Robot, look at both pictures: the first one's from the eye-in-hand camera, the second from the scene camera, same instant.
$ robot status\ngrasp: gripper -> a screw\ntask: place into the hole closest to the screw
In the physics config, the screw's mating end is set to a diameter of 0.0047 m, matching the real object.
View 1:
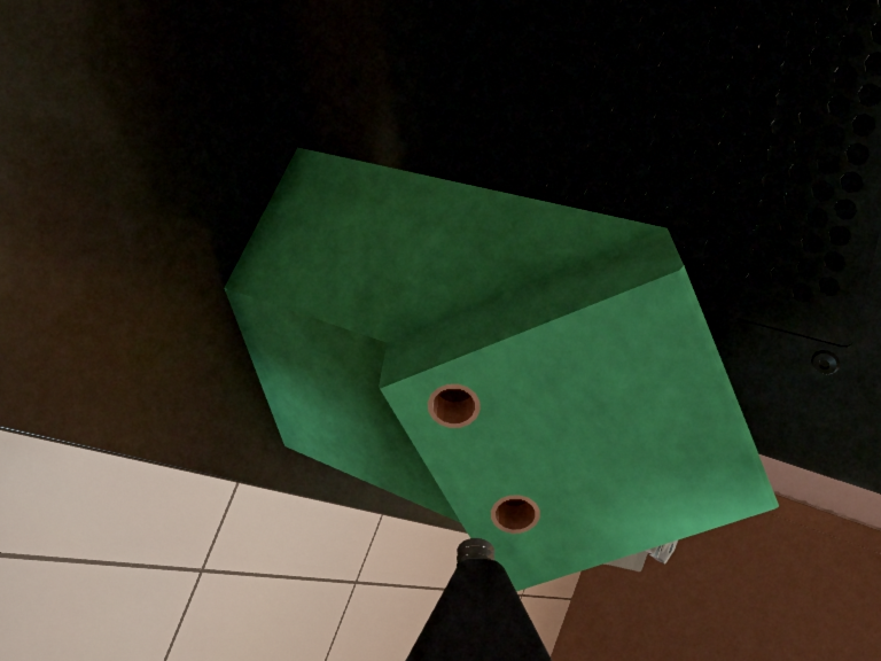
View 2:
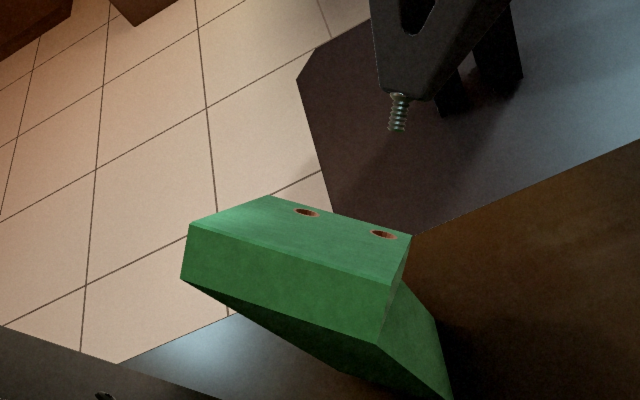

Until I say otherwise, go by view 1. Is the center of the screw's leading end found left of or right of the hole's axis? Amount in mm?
Right, 3.7 mm

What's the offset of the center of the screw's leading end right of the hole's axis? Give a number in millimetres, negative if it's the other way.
3.7

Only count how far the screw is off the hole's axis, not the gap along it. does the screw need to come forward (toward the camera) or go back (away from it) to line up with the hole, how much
forward, 2.0 mm
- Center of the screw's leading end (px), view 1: (475, 547)
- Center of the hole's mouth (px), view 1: (453, 406)
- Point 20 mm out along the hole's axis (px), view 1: (449, 490)
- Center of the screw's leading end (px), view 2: (395, 131)
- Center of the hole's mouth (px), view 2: (383, 234)
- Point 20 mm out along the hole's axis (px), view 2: (401, 165)
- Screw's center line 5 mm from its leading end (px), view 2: (399, 112)
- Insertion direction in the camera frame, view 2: [-0.22, 0.96, 0.20]
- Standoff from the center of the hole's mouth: 28.6 mm
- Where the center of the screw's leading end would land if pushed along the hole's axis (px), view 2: (370, 232)
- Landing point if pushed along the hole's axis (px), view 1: (477, 418)

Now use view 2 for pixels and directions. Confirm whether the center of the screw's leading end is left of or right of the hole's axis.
Left

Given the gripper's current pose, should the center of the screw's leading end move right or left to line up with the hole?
Right

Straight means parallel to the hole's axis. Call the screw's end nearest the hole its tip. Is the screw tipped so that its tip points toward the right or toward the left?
Its tip points toward the right.

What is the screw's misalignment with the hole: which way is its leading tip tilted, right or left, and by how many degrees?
Right, 3 degrees
